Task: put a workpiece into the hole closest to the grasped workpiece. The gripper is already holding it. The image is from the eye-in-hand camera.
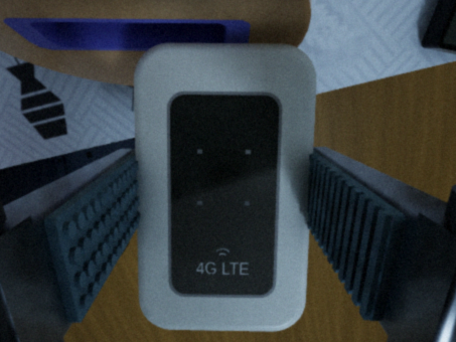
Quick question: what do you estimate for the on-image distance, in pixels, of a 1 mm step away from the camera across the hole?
1.5
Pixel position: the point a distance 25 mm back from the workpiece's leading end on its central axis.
(224, 130)
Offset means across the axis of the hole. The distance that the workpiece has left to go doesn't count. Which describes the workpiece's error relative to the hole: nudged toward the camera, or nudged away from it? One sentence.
It's nudged toward the camera.
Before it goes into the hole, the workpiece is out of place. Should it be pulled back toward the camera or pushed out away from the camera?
Pushed out
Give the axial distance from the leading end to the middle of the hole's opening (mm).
4
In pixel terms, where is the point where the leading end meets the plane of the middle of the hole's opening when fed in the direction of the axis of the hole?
(225, 37)
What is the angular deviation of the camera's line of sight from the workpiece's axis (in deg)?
69
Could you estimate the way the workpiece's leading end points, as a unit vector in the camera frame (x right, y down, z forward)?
[0.01, -0.99, -0.13]
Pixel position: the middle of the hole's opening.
(134, 36)
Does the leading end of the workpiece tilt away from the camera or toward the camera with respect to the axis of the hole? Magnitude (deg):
1° toward
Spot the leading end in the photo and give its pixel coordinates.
(225, 49)
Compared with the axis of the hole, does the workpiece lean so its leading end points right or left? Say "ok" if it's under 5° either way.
ok
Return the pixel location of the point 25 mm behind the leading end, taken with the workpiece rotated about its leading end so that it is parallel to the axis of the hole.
(223, 130)
